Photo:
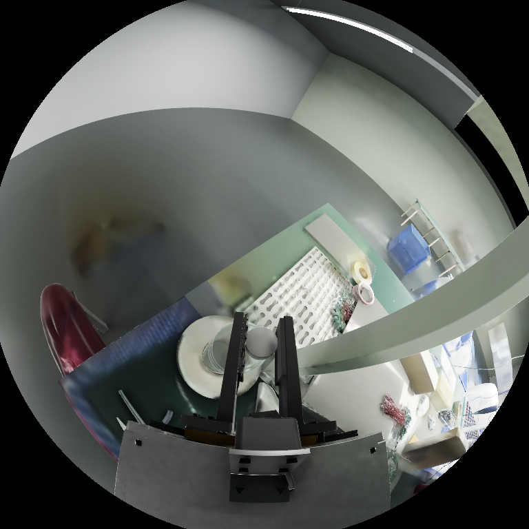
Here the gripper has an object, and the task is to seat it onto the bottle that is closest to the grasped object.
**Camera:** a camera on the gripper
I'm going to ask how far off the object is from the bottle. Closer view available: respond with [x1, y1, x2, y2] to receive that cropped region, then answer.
[210, 290, 310, 390]
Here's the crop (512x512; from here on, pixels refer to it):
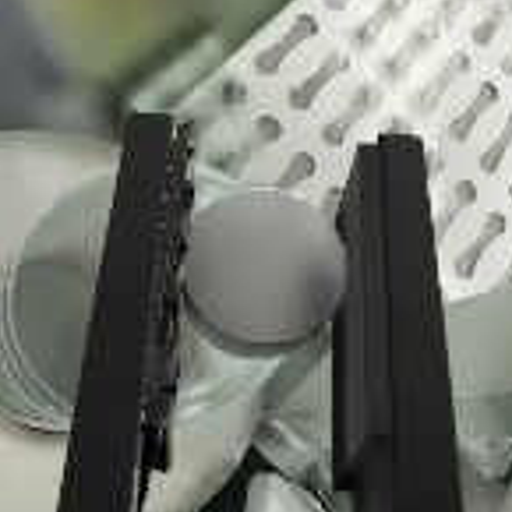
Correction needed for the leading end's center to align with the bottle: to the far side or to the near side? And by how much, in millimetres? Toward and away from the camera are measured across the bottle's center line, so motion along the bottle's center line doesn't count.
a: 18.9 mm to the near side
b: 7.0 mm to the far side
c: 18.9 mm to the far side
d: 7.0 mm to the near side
b
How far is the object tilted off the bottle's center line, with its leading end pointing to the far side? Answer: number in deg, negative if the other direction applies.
13
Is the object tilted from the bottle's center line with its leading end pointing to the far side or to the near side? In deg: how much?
Far side, 13°
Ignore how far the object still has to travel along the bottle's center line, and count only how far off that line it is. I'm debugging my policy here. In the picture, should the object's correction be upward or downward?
Upward
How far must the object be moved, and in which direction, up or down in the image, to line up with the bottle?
6.0 mm up
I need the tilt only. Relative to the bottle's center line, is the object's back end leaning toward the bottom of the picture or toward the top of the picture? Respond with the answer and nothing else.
Up
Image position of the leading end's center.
(256, 285)
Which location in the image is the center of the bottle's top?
(260, 243)
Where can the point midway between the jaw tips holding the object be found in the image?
(267, 183)
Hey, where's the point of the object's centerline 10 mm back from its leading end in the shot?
(262, 270)
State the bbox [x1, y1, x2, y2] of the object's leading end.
[177, 212, 334, 360]
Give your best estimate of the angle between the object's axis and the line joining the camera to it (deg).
14°
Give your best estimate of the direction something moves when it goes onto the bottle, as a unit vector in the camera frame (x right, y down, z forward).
[-0.38, 0.52, 0.76]
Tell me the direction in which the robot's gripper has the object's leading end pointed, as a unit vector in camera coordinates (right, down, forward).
[-0.11, 0.60, 0.79]
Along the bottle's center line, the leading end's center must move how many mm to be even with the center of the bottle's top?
7.2 mm
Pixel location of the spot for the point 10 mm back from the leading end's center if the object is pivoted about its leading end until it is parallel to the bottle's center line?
(280, 275)
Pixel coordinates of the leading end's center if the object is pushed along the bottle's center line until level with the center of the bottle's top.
(240, 291)
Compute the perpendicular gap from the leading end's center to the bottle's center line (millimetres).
9.2 mm
